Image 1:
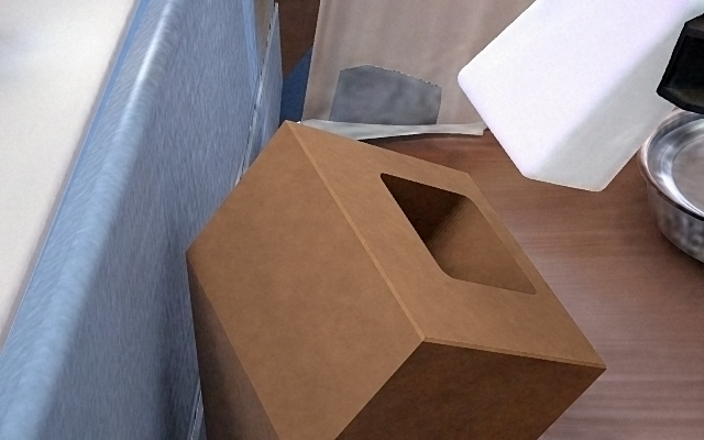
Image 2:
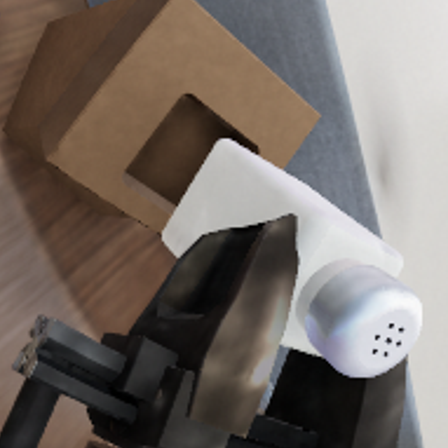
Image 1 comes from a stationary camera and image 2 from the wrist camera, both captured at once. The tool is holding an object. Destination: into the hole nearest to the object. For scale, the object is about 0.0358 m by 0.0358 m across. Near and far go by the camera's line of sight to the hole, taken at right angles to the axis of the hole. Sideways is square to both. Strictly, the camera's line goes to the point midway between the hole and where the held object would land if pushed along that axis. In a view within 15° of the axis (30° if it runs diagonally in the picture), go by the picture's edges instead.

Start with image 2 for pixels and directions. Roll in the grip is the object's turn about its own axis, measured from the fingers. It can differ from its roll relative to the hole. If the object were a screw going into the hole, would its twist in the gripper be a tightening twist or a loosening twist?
It would be a loosening twist of 7.0 degrees.
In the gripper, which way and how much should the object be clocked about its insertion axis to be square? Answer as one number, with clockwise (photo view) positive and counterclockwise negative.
7.0°
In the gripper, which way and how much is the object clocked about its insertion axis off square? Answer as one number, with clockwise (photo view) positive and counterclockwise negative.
-7.0°
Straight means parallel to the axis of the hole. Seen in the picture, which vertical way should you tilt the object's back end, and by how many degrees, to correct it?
Down, 2.2°
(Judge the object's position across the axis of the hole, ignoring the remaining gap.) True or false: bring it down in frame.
False
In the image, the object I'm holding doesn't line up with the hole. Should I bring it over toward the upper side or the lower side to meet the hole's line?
upper
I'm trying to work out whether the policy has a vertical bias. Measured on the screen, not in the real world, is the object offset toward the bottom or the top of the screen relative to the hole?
Bottom
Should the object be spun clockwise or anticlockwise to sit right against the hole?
clockwise
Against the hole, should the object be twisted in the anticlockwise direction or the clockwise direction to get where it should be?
clockwise
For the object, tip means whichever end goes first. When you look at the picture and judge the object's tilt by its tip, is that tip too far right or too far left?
The tip is too far right.
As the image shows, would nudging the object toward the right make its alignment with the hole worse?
Yes
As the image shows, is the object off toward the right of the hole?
Yes
